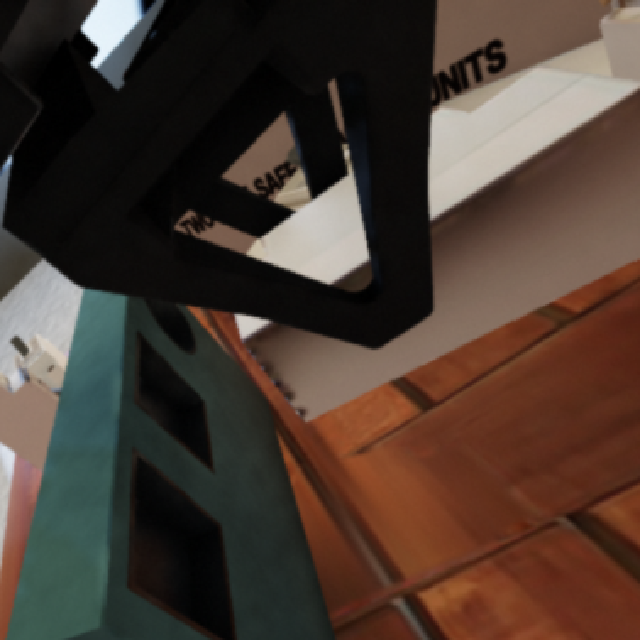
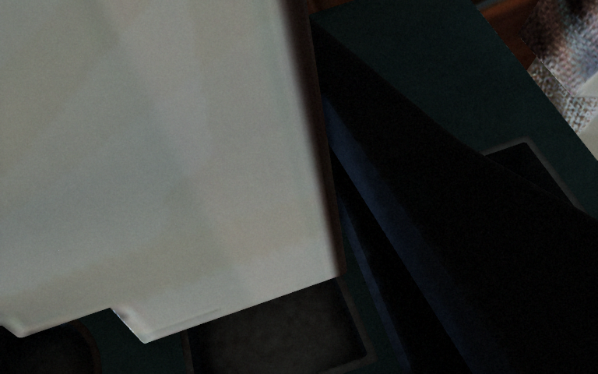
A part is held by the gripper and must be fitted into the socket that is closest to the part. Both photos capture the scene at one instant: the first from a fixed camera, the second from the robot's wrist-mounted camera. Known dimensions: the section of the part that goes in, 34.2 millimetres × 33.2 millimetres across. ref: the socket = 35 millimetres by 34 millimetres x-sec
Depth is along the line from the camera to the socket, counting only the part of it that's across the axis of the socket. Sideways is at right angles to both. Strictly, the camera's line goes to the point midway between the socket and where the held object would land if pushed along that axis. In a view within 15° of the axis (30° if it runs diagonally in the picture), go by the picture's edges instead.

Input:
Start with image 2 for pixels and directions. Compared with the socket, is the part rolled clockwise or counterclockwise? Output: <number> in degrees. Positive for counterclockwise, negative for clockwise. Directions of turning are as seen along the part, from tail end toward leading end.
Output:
0
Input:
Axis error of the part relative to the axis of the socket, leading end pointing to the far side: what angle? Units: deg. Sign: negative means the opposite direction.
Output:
0
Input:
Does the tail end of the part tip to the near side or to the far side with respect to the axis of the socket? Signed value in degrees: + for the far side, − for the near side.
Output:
0
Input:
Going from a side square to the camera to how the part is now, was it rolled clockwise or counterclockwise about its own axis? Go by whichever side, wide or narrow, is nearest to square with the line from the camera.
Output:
clockwise
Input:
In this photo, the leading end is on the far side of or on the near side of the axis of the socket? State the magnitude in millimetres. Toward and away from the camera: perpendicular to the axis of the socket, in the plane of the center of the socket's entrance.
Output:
far side, 1.9 mm
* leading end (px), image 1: (262, 353)
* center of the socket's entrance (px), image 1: (174, 400)
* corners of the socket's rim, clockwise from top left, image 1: (140, 335), (202, 399), (211, 470), (138, 402)
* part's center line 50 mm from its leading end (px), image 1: (449, 244)
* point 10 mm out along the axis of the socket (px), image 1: (200, 384)
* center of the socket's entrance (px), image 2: (261, 306)
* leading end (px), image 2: (224, 225)
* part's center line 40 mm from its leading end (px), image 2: (144, 49)
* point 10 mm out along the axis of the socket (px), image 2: (252, 285)
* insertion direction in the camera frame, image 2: [0.14, 0.57, 0.81]
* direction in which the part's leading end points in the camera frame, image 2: [0.14, 0.57, 0.81]
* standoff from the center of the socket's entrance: 30.3 mm
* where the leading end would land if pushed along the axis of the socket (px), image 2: (258, 299)
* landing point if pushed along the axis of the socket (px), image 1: (178, 403)
